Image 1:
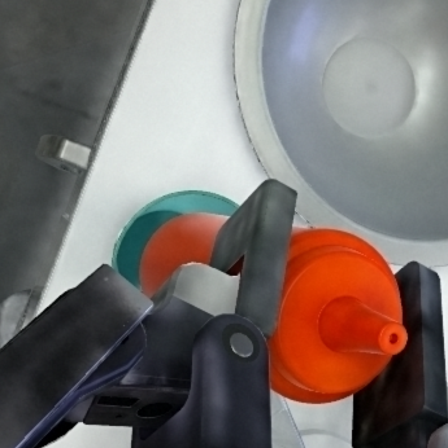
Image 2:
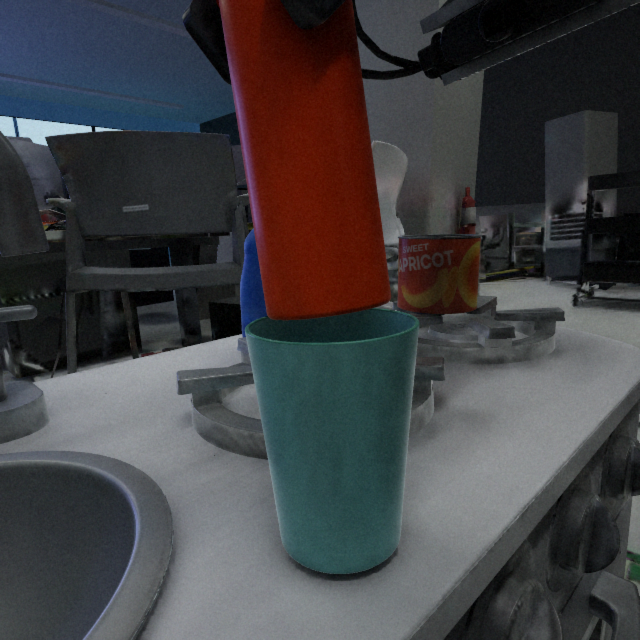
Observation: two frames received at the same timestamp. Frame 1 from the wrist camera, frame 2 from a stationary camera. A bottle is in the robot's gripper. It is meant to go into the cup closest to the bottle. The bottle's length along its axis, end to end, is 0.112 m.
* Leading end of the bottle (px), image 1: (196, 271)
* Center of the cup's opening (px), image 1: (193, 271)
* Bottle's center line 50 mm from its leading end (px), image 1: (259, 293)
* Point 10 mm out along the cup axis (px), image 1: (199, 274)
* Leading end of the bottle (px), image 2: (329, 309)
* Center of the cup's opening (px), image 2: (331, 322)
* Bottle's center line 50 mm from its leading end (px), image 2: (303, 125)
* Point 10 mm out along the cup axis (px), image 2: (330, 287)
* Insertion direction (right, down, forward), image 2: [0.05, 0.98, 0.20]
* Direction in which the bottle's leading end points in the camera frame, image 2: [0.14, 0.98, 0.13]
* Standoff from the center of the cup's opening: 3.7 mm
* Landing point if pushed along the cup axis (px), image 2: (330, 322)
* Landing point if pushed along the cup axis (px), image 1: (194, 270)

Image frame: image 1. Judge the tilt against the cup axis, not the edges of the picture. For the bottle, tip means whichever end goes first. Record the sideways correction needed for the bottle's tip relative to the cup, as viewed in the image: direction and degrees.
Right, 6.8°

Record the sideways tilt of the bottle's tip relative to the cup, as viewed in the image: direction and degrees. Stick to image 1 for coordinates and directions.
Left, 6.8°

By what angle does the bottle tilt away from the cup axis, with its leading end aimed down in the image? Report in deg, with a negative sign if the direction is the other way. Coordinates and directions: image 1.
-1.3

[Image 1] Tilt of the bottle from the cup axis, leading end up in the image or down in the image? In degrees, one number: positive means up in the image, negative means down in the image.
1.3

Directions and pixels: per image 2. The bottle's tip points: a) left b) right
b

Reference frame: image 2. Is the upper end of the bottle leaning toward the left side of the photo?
Yes
